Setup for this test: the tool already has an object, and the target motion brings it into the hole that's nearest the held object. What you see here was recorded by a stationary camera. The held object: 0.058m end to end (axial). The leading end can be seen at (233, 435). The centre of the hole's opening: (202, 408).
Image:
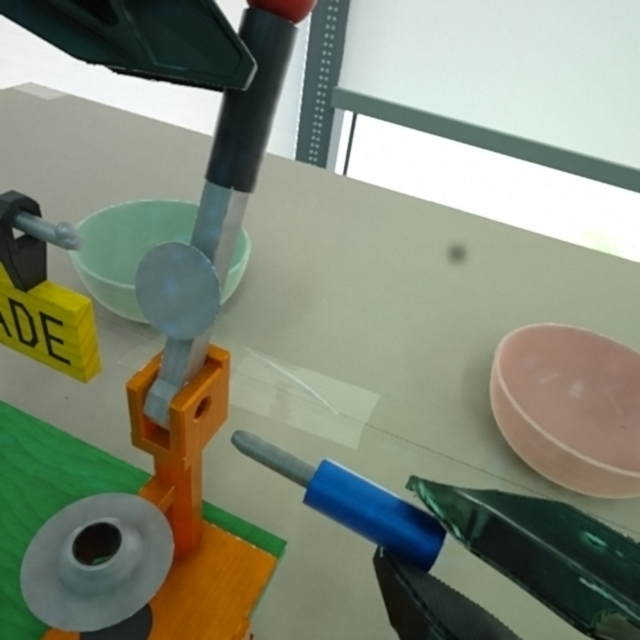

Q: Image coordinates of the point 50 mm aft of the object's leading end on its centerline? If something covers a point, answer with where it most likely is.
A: (406, 530)
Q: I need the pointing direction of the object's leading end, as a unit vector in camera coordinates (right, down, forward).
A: [-0.88, -0.41, 0.24]
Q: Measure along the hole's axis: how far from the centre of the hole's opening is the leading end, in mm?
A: 11.6 mm
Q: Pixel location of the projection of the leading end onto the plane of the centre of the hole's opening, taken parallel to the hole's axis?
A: (196, 418)
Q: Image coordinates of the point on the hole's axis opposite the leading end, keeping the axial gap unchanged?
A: (239, 425)
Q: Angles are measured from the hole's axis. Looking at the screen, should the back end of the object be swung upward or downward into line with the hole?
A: upward
